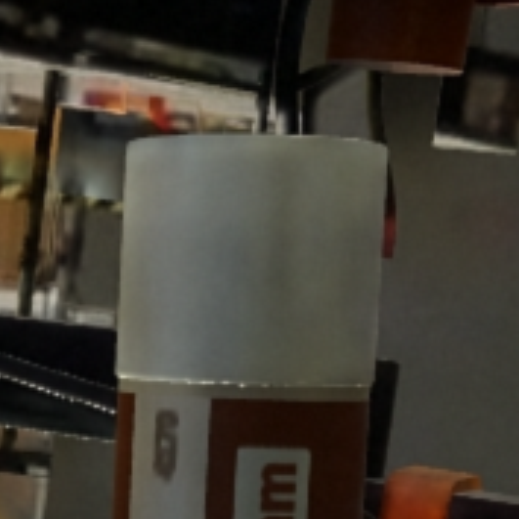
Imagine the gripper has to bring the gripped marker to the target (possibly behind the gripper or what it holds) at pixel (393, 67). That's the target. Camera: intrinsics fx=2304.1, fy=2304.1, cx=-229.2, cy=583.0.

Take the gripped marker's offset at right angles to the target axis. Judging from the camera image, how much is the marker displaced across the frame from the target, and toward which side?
8.5 mm toward the left

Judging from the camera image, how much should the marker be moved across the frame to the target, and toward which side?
8.5 mm toward the right

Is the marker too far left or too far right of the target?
left

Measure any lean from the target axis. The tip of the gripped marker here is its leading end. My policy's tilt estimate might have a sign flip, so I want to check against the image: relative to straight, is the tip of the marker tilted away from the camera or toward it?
The tip is tilted away from the camera.

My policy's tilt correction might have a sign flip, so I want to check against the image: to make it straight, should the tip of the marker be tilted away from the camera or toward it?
The tip should be tilted toward the camera.

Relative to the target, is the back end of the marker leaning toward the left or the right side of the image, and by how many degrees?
Toward the right side, 5 degrees

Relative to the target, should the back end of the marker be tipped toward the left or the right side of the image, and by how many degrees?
Toward the left side, 5 degrees
